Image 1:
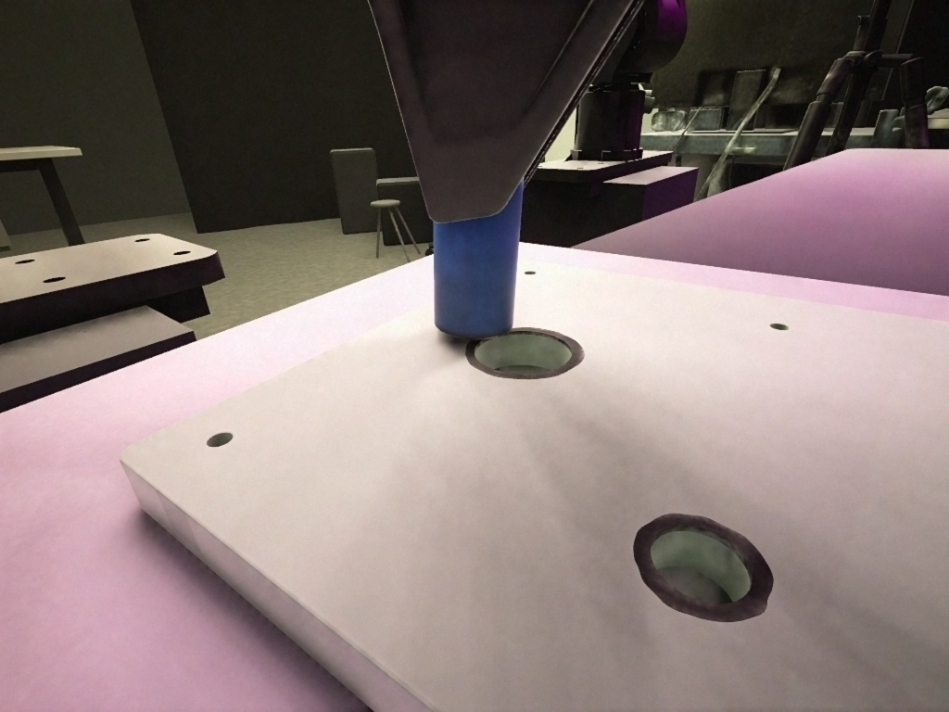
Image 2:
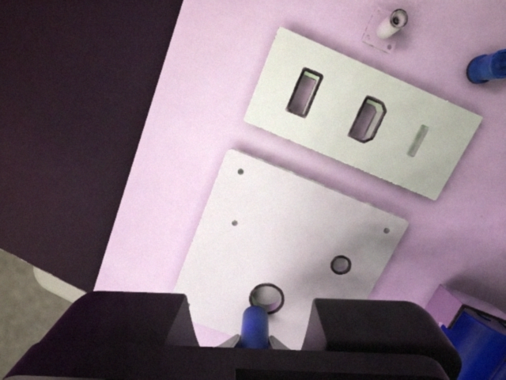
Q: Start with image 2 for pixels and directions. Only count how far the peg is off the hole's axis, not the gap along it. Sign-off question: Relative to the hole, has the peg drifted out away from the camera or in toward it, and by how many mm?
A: Out away from the camera, 10.7 mm

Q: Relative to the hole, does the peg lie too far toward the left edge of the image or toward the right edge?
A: It lies too far toward the left edge.

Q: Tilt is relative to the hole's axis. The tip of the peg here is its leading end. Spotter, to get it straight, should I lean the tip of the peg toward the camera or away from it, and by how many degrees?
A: Toward the camera, 4°
